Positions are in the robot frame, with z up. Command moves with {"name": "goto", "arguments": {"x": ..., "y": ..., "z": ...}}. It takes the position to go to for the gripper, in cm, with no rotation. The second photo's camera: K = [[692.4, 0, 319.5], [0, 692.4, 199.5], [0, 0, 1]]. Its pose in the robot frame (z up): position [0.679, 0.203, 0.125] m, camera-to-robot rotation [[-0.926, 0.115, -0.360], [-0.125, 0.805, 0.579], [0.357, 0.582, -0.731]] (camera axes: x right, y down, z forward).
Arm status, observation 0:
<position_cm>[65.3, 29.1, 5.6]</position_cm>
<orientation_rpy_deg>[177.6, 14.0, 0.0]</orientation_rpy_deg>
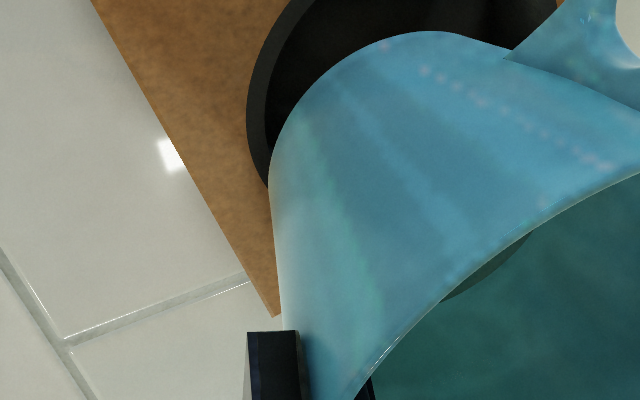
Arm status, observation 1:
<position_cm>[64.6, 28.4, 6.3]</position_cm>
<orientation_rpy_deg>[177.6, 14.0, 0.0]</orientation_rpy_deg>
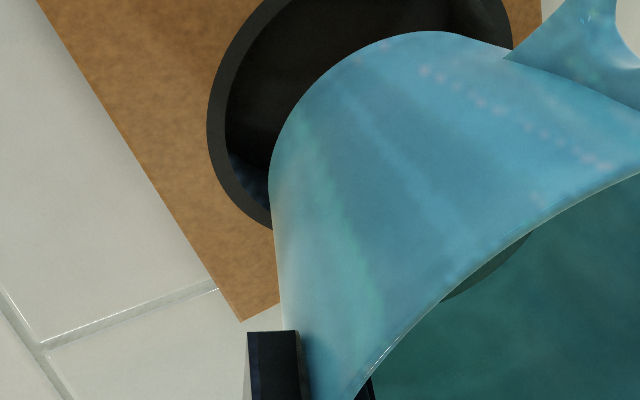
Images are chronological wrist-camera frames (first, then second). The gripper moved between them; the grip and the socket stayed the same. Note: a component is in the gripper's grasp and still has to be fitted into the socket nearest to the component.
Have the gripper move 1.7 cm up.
{"name": "goto", "arguments": {"x": 64.6, "y": 28.4, "z": 8.0}}
